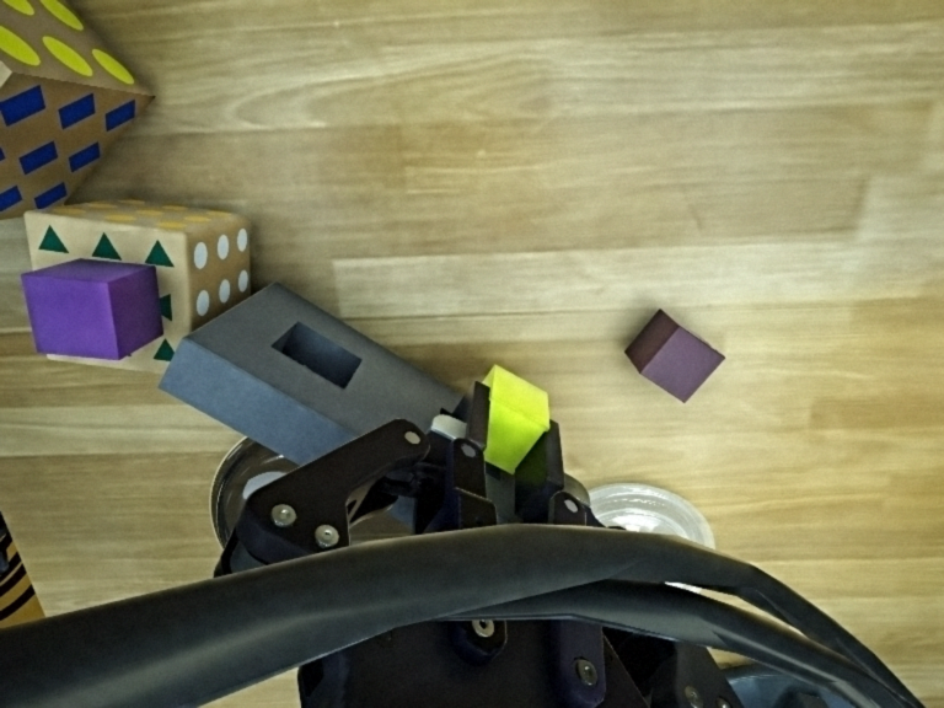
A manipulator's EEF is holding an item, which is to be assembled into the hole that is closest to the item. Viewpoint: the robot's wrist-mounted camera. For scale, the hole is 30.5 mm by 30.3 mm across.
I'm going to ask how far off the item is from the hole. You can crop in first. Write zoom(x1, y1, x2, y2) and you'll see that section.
zoom(400, 370, 570, 540)
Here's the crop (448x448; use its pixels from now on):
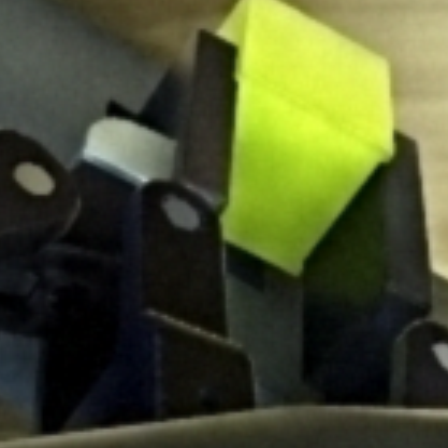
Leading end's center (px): [229, 188]
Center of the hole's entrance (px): [182, 191]
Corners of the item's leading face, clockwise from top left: [166, 106], [300, 177], [297, 279], [148, 201]
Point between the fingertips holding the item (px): [269, 137]
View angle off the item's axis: 58 degrees
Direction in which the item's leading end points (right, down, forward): [-0.49, 0.76, 0.43]
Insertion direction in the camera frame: [-0.56, 0.77, 0.30]
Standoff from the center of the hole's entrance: 5.3 mm
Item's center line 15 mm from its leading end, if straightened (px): [284, 117]
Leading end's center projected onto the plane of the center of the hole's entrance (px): [210, 213]
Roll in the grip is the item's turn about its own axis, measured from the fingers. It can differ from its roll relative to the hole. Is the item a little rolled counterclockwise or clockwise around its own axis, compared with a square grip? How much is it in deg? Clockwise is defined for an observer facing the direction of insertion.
Clockwise, 2 degrees
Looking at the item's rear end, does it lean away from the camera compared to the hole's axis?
No
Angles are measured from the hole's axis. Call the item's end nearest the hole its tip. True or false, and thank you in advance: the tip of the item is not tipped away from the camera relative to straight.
False
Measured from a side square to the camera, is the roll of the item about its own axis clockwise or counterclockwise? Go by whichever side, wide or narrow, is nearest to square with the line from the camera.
Counterclockwise
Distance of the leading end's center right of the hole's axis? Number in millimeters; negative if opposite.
5.5
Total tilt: 8 degrees
